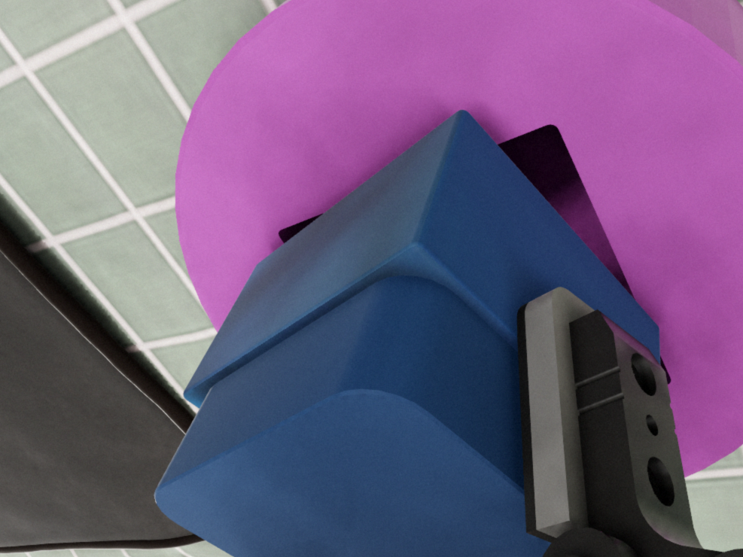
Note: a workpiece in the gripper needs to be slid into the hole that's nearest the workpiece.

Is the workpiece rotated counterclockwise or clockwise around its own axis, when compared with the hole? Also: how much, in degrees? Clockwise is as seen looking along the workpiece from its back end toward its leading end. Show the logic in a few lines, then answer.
Across its leading end, its midline runs from [345, 195] to [541, 380]
Matched to the hole, that would run from [372, 180] to [516, 388]
So it's rolled about 13° counterclockwise
So: 13° counterclockwise
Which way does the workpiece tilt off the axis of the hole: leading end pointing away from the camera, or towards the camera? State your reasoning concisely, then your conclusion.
If it were straight, the workpiece would be seen about 41° from end-on
It's seen about 44° from end-on
Its back end leans 44 - 41 = 3° away from the camera, so its leading end points towards the camera
So: Towards
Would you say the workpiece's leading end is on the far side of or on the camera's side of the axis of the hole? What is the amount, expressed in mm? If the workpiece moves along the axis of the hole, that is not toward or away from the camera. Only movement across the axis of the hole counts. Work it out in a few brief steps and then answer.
Leading end at [452, 296], hole at [475, 308]
Gap along the axis ≈ 3.3 mm
Pushed straight in, it lands at [455, 287]
Its miss has a component of 13.1 px towards the camera
Scale that way ≈ 3.46 px/mm
Offset = 13.1 / 3.46 = 3.8 mm
So: 3.8 mm to the camera's side
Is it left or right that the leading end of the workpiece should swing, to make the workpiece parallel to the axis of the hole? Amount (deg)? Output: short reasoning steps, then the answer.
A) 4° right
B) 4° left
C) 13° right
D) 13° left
Leading end at [452, 296]
50 mm back along its center line: [399, 495]
If it were straight, that would be at [383, 481]
The difference has a component of 19.7 px right
At about 6.01 px/mm, that's 19.7 / 6.01 = 3.3 mm
Its back end leans asin(3.3 / 50) = 4° that way, so its leading end points left
So: A
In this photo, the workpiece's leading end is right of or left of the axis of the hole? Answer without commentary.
Left
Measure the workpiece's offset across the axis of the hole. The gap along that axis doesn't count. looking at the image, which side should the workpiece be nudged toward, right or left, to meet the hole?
right
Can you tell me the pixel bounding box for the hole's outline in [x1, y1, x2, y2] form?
[275, 121, 673, 431]
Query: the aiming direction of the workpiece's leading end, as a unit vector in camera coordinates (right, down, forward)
[0.18, -0.70, 0.69]
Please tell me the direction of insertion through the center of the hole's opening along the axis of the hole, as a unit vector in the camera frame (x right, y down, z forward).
[0.23, -0.65, 0.73]
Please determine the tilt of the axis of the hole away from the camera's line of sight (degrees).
41
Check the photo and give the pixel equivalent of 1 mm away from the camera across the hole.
3.4
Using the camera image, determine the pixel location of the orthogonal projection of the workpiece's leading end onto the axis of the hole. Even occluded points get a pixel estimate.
[472, 317]
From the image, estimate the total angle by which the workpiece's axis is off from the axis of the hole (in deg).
5
